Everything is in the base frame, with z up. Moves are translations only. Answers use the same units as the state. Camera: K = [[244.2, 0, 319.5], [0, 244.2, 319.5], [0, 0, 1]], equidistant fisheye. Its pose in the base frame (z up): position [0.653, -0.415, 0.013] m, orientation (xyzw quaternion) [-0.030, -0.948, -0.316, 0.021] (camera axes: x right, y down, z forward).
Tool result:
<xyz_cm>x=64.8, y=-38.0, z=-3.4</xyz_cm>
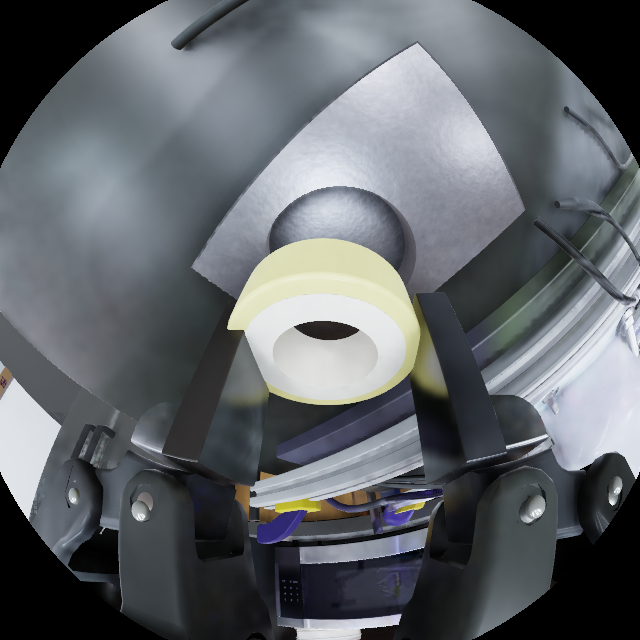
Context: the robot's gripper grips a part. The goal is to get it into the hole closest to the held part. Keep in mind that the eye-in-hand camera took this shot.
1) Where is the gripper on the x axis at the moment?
64.8

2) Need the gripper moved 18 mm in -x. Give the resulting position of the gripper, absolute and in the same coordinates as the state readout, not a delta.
x=63.0, y=-38.0, z=-3.4
